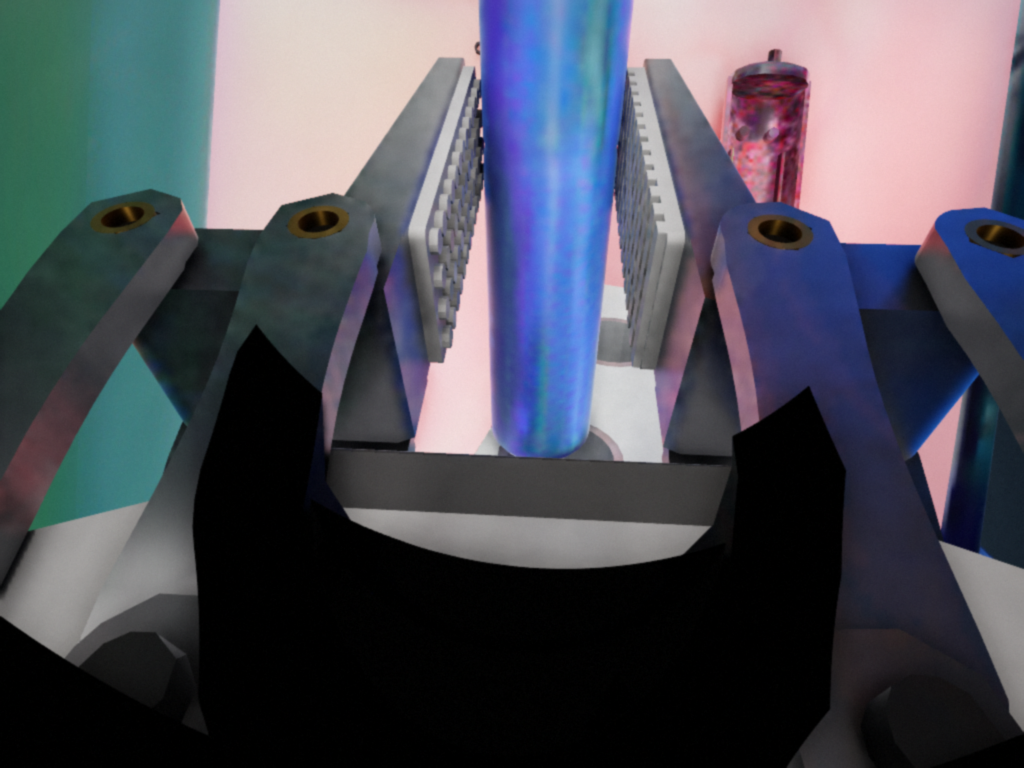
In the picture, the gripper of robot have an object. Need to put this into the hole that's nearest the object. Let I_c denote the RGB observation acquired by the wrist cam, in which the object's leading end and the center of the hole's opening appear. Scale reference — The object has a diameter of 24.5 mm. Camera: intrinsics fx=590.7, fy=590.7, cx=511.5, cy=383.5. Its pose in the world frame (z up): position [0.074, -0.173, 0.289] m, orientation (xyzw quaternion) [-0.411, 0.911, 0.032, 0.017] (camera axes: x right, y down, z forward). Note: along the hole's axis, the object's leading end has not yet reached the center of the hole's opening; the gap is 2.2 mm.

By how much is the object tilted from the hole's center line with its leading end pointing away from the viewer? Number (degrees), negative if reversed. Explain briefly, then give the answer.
If it were straight, the object would be seen about 50° from end-on
It's seen about 48° from end-on
Its back end leans 50 - 48 = 2° toward the viewer, so its leading end points away from the viewer
So: 2
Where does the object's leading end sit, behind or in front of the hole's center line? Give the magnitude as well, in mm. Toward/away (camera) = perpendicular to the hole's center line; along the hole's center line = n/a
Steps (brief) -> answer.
Leading end at (540, 432), hole at (560, 457)
Gap along the axis ≈ 2.2 mm
Pushed straight in, it lands at (539, 438)
Its miss has a component of 16.6 px away from the viewer
Scale that way ≈ 2.61 px/mm
Offset = 16.6 / 2.61 = 6.4 mm
So: Behind, 6.4 mm
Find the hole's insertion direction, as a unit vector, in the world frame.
[-0.60, 0.59, -0.54]
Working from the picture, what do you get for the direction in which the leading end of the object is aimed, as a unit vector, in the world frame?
[-0.59, 0.57, -0.57]
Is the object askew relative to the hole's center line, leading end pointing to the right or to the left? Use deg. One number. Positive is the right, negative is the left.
1
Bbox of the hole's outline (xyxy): [507, 423, 614, 496]
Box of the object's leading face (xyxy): [493, 402, 586, 465]
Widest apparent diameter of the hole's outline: 107 px
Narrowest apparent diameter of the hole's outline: 72 px
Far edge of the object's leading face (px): (542, 402)
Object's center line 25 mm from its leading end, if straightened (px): (544, 348)
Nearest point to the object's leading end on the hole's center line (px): (560, 450)
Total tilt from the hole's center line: 2°
